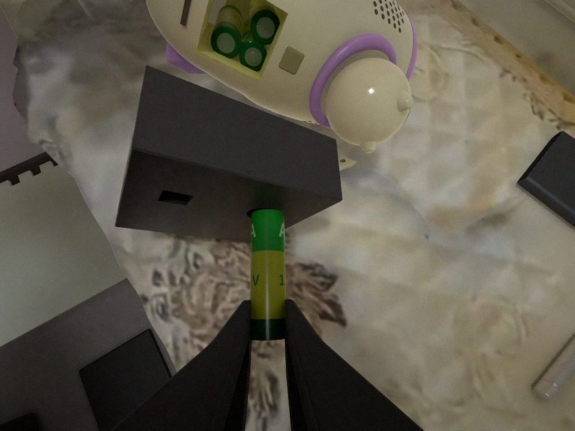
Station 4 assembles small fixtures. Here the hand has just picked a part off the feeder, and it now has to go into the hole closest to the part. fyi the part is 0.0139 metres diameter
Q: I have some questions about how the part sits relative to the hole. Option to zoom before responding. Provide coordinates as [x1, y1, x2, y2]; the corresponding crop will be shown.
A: [180, 130, 390, 340]
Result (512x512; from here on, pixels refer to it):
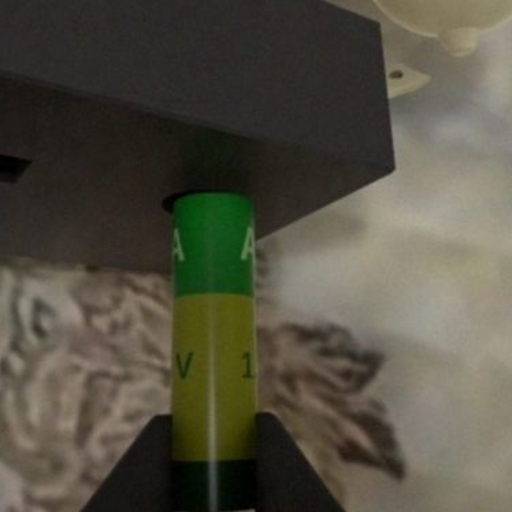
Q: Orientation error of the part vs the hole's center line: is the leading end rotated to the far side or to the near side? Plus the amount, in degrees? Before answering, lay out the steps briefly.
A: If it were straight, the part would be seen about 69° from end-on
It's seen about 71° from end-on
Its rear end leans 71 - 69 = 2° to the far side, so its leading end points to the near side
Answer: Near side, 2°
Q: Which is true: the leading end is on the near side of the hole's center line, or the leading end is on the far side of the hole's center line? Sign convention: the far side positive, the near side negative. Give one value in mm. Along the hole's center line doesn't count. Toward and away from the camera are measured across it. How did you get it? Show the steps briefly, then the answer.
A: Leading end at (213, 198), hole at (203, 205)
Gap along the axis ≈ 1.7 mm
Pushed straight in, it lands at (213, 189)
Its miss has a component of 16.0 px to the near side
Scale that way ≈ 1.96 px/mm
Offset = 16.0 / 1.96 = 8.2 mm
Answer: -8.2
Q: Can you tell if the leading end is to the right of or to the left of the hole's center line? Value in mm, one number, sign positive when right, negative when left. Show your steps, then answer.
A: Leading end at (213, 198), hole at (203, 205)
Gap along the axis ≈ 1.7 mm
Pushed straight in, it lands at (213, 189)
Its miss has a component of 10.3 px right
Scale that way ≈ 5.5 px/mm
Offset = 10.3 / 5.5 = 1.9 mm
Answer: 1.9
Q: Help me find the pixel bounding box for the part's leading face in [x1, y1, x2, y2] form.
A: [173, 184, 253, 210]
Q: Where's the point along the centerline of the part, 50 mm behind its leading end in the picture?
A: (214, 506)
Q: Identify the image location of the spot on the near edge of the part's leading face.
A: (213, 184)
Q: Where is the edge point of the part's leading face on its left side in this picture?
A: (173, 198)
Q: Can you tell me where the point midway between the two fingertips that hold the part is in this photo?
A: (214, 444)
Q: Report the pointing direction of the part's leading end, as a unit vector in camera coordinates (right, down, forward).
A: [-0.02, -0.95, 0.31]
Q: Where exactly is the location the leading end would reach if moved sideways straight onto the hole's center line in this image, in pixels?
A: (203, 213)
